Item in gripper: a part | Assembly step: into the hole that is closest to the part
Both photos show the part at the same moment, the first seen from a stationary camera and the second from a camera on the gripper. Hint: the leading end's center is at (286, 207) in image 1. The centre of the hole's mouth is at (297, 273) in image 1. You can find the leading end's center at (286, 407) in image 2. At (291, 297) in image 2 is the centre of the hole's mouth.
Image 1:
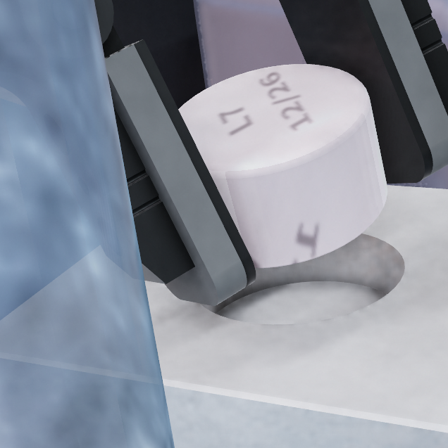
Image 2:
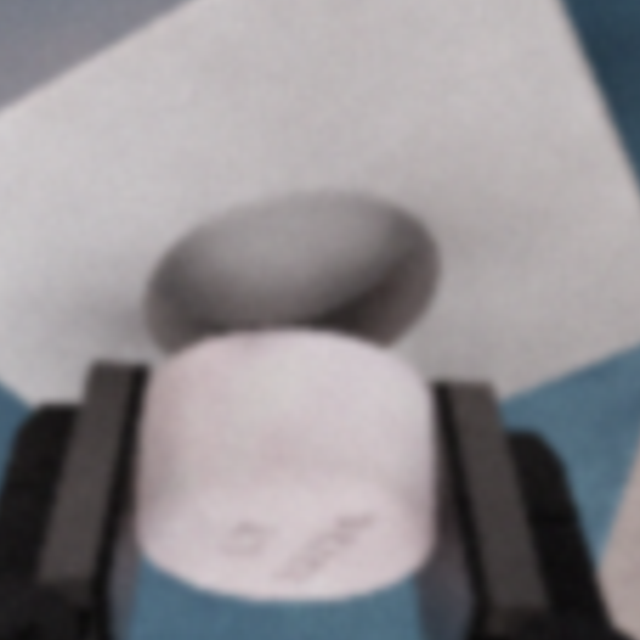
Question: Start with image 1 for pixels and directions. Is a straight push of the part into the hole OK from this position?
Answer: Not yet. Swing the part's rear end 6.2° right and 9.7° away from the camera, pivoting on its leading end. Move the part 4.1 mm away from the camera. Then slide it straight in.
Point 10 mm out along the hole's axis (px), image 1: (291, 217)
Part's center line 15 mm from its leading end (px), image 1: (265, 124)
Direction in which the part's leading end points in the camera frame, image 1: [0.23, 0.78, 0.58]
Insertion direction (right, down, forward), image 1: [0.13, 0.89, 0.45]
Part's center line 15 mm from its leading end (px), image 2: (283, 527)
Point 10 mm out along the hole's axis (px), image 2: (306, 363)
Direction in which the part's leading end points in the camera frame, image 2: [0.07, -0.85, 0.52]
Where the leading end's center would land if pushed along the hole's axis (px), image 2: (267, 316)
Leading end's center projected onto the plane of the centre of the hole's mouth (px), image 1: (295, 284)
